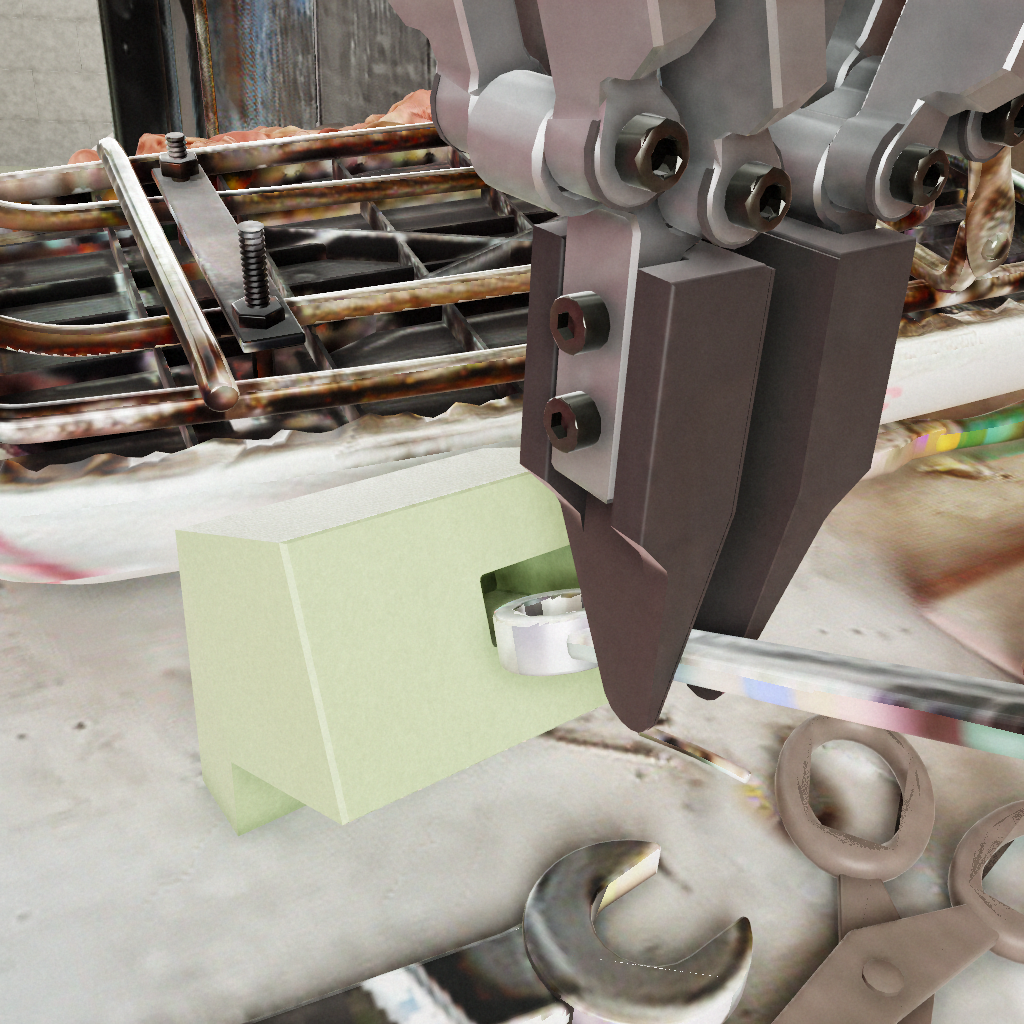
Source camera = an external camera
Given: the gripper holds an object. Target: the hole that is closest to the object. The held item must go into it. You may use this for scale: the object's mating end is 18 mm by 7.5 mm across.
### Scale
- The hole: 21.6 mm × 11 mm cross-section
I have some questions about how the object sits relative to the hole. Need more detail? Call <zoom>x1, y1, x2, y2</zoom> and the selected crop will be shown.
<zoom>310, 210, 940, 840</zoom>
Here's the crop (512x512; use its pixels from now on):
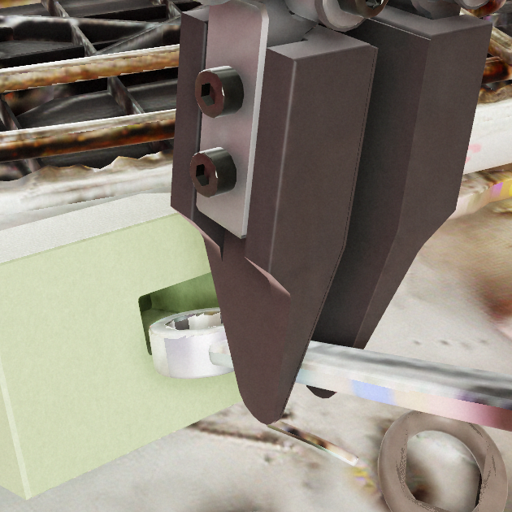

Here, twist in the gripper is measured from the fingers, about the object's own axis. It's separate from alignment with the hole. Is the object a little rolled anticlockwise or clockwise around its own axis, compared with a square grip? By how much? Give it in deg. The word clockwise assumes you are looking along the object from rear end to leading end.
3 degrees clockwise
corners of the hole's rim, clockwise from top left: [137, 297], [229, 265], [238, 321], [148, 356]
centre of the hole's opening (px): [190, 309]
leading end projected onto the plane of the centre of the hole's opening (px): [163, 333]

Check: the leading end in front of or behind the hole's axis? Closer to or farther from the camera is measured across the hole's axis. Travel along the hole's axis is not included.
in front

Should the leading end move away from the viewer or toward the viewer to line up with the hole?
away
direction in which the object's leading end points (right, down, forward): [-0.58, -0.03, 0.81]

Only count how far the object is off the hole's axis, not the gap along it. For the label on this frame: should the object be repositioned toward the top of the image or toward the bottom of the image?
Top

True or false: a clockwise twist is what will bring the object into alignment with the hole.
False

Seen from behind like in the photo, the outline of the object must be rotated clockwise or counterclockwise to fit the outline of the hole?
counterclockwise
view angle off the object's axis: 37 degrees

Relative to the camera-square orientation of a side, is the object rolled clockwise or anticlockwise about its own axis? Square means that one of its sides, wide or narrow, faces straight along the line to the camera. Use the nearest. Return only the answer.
anticlockwise
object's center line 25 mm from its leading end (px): [268, 352]
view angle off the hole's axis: 38 degrees
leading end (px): [172, 335]
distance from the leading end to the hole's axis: 7.3 mm
